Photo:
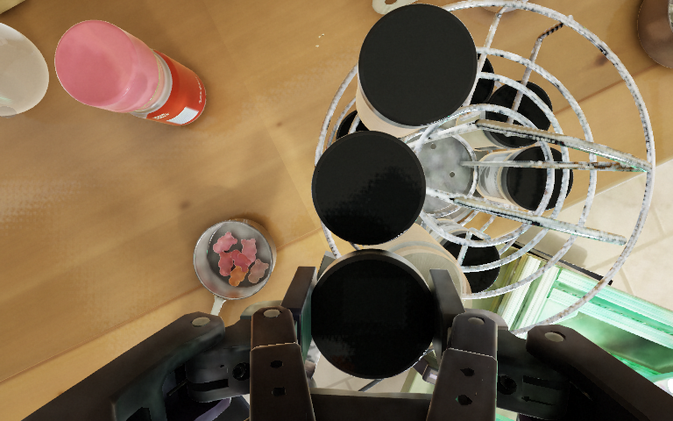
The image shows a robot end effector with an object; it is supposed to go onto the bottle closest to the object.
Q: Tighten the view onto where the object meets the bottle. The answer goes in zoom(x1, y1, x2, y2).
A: zoom(250, 151, 520, 421)
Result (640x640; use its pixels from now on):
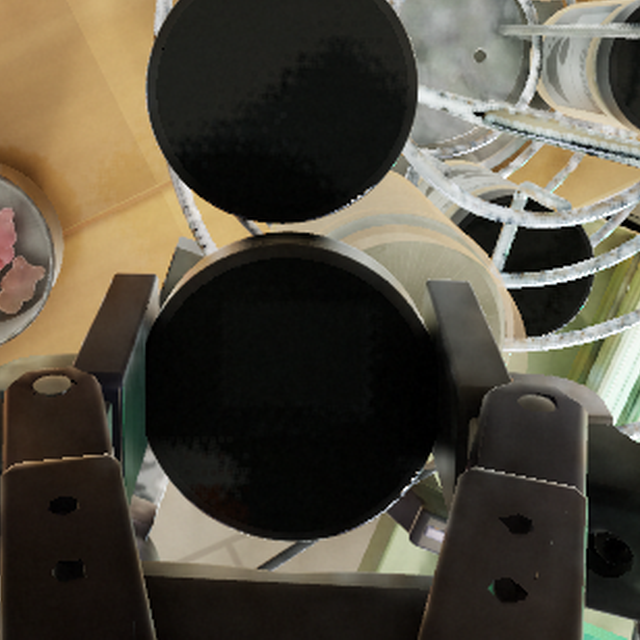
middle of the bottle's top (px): [396, 334]
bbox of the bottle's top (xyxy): [293, 232, 501, 433]
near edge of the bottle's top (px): [364, 237]
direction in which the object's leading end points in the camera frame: [0.10, -0.07, 0.99]
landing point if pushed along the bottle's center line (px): [282, 328]
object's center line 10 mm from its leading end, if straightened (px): [292, 393]
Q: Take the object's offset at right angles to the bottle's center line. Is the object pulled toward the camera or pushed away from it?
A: pulled
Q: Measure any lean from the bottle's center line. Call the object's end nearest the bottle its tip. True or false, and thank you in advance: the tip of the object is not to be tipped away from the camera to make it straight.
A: True
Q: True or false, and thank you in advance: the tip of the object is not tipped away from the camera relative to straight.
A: False
